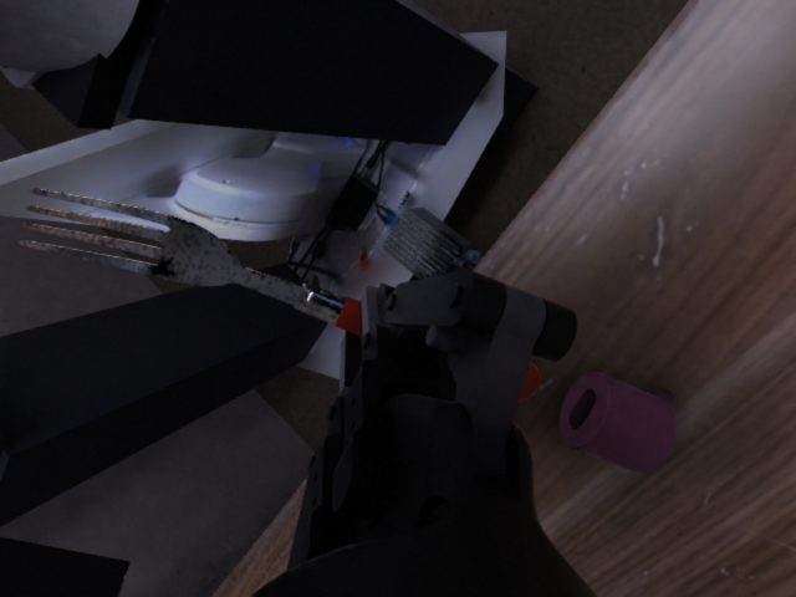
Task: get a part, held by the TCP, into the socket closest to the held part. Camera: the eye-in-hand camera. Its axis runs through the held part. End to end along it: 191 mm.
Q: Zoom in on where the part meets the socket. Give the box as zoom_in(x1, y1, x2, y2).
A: zoom_in(500, 340, 630, 470)
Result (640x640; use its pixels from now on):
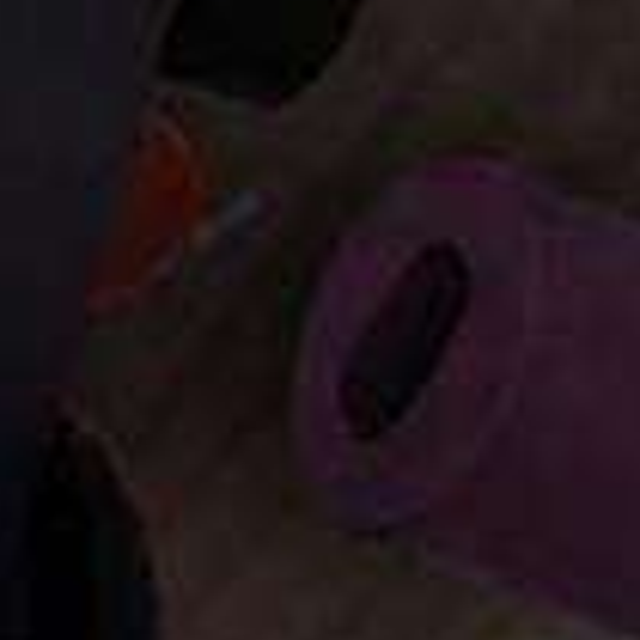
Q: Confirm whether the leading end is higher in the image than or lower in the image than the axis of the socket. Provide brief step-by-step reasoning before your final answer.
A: Leading end at (173, 229), socket at (403, 340)
Gap along the axis ≈ 23.0 mm
Pushed straight in, it lands at (408, 322)
Its miss has a component of 18.9 px toward the top of the picture
Scale that way ≈ 11.71 px/mm
Offset = 18.9 / 11.71 = 1.6 mm
Final answer: higher
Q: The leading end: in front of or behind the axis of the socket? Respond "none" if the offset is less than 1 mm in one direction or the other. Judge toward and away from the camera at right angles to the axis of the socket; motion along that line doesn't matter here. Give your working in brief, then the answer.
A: Leading end at (173, 229), socket at (403, 340)
Gap along the axis ≈ 23.0 mm
Pushed straight in, it lands at (408, 322)
Its miss has a component of 1.9 px away from the viewer
Scale that way ≈ 6.35 px/mm
Offset = 1.9 / 6.35 = 0.3 mm
Final answer: none
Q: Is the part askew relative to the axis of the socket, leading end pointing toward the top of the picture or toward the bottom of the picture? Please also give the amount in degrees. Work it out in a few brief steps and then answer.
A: Leading end at (173, 229)
10 mm back along its center line: (71, 190)
If it were straight, that would be at (69, 187)
The difference has a component of 1.9 px toward the bottom of the picture
At about 11.98 px/mm, that's 1.9 / 11.98 = 0.2 mm
Its back end leans asin(0.2 / 10) = 1° that way, so its leading end points toward the top of the picture
Final answer: 1° up
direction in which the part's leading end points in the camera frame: [0.91, 0.36, 0.21]
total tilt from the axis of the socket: 3°
